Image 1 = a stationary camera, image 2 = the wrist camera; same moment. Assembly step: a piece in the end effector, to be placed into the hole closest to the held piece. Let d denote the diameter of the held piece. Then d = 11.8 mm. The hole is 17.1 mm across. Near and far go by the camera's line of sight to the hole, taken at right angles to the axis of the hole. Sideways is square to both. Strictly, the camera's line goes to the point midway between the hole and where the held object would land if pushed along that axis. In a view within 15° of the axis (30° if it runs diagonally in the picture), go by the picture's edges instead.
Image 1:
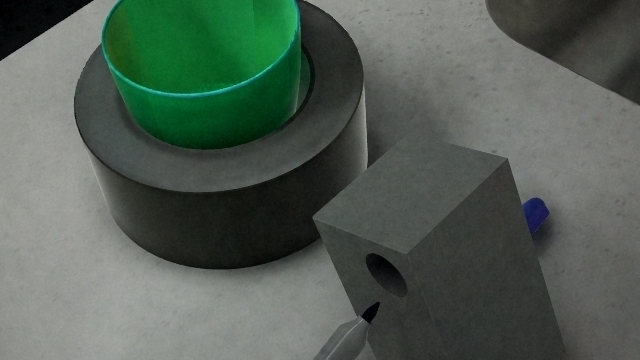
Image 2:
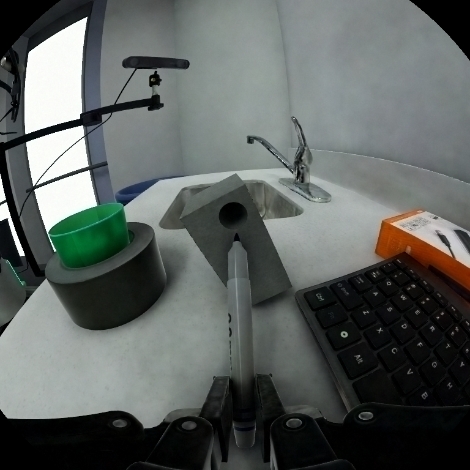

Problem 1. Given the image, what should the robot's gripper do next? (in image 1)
Tilt the piece's rear end 8° up in the image and 32° towards the camera, pivoting on its leading end. Move the piece 4.4 mm up in the image and 7.9 mm towards the camera. Then push it straight in.
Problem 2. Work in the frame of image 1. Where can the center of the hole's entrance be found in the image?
[386, 275]
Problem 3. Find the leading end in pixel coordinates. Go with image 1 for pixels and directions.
[379, 301]
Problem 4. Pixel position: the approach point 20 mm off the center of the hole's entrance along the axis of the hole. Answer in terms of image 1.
[341, 317]
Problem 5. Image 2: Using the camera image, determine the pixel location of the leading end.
[236, 232]
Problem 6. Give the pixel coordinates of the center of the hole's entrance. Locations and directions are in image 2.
[233, 216]
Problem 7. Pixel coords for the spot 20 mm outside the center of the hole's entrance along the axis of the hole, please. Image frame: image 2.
[237, 229]
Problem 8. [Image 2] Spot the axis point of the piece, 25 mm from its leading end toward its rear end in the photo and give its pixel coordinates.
[238, 272]
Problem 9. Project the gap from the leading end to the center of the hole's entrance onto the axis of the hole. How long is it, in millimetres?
4.4 mm
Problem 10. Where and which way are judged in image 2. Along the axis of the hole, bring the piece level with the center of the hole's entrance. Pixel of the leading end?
[235, 229]
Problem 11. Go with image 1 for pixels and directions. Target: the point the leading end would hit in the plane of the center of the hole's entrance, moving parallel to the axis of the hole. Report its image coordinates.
[388, 292]
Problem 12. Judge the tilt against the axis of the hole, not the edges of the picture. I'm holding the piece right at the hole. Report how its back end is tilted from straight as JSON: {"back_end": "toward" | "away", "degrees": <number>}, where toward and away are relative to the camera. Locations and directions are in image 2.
{"back_end": "away", "degrees": 31}
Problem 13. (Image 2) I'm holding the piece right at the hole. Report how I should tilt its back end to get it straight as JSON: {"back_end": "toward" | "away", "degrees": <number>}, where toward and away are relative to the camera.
{"back_end": "toward", "degrees": 31}
